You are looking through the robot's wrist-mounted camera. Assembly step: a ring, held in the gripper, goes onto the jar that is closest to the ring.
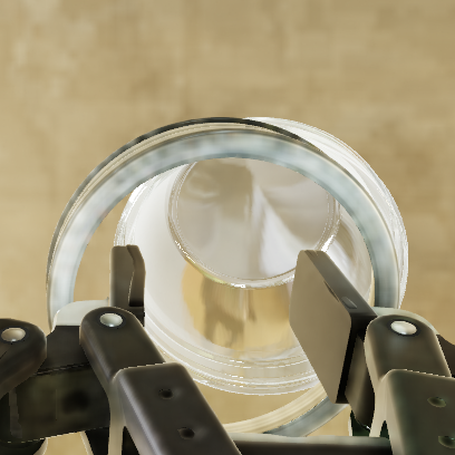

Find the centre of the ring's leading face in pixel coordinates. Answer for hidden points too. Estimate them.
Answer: [210, 283]

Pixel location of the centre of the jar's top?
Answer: [254, 275]

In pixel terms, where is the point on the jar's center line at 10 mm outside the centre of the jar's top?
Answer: [255, 289]

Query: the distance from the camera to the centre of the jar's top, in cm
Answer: 19.5 cm

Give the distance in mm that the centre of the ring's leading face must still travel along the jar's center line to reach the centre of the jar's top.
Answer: 18.7 mm

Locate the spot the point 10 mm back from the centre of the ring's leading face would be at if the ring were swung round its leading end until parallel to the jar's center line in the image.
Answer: [209, 300]

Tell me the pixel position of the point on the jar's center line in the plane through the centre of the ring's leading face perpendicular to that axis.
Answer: [255, 303]

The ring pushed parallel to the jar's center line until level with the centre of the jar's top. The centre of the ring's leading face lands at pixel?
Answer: [213, 257]

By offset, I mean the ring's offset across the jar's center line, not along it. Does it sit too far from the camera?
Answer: No.

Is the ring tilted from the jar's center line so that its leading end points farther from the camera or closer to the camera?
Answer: farther

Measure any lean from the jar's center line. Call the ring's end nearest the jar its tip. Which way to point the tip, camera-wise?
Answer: Toward the camera.

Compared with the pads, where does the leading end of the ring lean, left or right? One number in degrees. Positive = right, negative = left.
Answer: 0

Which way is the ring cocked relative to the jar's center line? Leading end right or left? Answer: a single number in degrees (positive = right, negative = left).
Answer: -12
